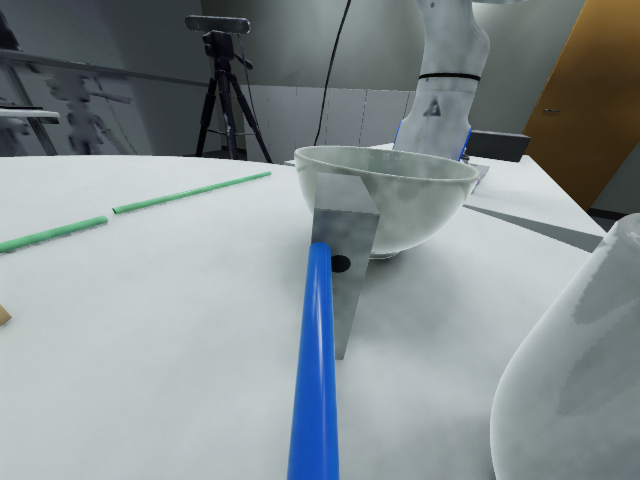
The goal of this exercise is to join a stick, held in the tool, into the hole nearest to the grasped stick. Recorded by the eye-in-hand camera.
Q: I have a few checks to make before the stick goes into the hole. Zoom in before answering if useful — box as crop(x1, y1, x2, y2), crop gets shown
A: crop(230, 180, 380, 330)
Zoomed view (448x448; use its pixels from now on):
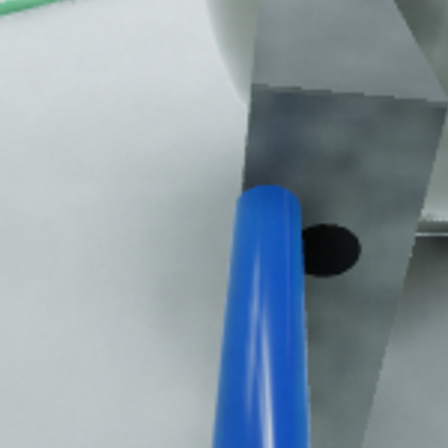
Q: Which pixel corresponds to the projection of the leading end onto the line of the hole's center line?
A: [325, 266]
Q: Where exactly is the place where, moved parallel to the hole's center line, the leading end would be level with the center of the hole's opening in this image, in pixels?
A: [267, 194]
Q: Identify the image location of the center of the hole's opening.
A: [324, 251]
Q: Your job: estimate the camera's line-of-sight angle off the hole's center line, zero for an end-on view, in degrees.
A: 36.7°
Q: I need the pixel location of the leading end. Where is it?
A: [267, 209]
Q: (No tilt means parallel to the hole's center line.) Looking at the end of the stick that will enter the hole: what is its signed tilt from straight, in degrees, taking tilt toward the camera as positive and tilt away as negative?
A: 4.8°
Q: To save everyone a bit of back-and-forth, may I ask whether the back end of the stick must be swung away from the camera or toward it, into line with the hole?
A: Toward
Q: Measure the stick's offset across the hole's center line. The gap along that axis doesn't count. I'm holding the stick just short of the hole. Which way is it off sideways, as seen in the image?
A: Left.
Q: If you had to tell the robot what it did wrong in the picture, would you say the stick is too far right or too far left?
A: I'd say it's too far left.
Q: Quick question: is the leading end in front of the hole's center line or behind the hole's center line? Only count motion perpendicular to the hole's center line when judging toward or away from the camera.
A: in front
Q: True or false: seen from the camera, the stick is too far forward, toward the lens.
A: True
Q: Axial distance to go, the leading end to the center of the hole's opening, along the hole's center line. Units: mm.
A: 3.3 mm
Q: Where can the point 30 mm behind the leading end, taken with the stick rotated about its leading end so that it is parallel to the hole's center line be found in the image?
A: [261, 407]
